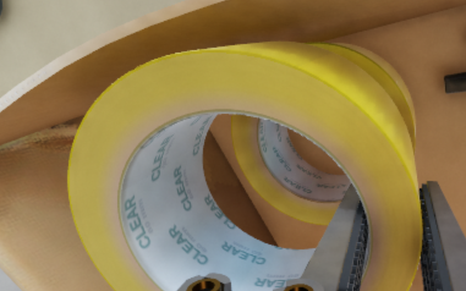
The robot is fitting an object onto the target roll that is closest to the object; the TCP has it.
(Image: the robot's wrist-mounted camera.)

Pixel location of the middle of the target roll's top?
[321, 142]
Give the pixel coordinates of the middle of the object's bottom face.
[293, 170]
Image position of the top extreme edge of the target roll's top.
[315, 41]
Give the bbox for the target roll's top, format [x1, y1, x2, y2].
[230, 42, 415, 225]
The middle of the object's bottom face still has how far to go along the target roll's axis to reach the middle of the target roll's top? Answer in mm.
60 mm
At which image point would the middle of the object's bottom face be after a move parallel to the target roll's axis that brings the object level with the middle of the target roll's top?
[322, 140]
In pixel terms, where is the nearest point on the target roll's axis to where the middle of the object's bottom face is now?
[292, 172]
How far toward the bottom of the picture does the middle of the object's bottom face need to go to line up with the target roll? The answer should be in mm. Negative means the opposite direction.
1
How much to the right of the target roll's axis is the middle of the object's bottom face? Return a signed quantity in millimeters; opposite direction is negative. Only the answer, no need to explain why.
1
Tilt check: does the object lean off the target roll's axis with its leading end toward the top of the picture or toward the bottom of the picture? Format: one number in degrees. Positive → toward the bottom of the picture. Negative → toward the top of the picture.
-3
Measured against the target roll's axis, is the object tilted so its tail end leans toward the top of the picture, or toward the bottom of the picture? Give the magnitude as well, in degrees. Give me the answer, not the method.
Down, 3°
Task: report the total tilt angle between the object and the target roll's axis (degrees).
4°
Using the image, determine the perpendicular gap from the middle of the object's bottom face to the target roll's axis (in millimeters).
1 mm
